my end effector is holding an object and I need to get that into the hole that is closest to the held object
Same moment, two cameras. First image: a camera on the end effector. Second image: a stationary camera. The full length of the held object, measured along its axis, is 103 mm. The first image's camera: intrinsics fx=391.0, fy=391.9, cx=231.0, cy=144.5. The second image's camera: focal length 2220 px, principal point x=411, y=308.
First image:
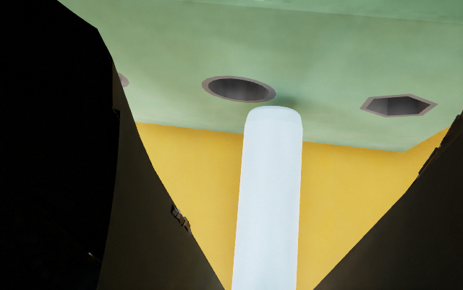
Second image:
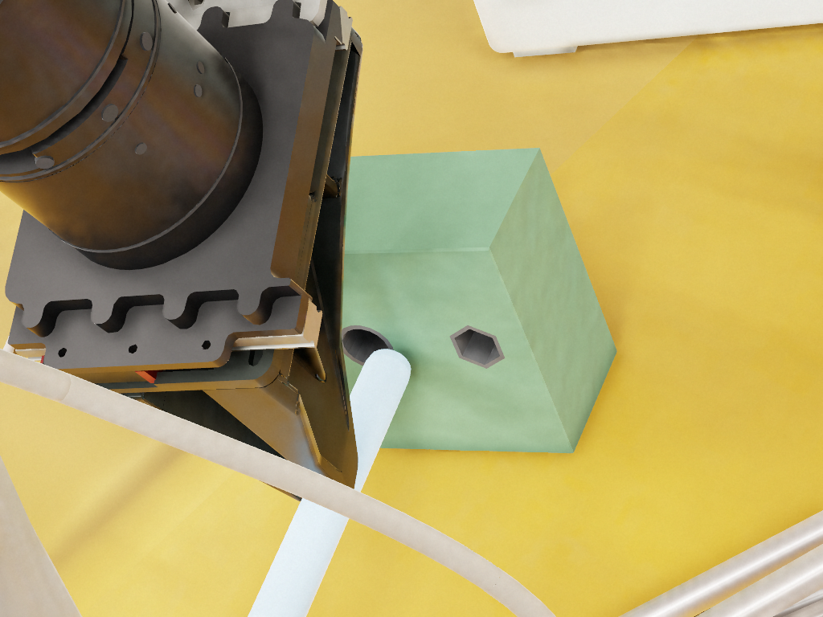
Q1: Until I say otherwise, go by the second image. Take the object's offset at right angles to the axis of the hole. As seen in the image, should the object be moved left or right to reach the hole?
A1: Left

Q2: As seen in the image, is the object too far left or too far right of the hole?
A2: Too far right

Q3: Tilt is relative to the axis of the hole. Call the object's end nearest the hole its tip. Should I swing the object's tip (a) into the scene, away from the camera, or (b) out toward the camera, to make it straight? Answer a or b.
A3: b

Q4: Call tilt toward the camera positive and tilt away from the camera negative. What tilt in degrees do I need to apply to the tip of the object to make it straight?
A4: +2°

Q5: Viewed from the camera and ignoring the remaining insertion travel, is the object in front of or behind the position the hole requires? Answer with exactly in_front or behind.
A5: in_front

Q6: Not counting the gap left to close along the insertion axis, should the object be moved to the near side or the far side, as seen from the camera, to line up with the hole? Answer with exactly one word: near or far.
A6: far

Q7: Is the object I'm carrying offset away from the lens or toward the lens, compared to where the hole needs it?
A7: It's offset toward the lens.

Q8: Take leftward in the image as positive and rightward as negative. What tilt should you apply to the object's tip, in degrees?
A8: -3°
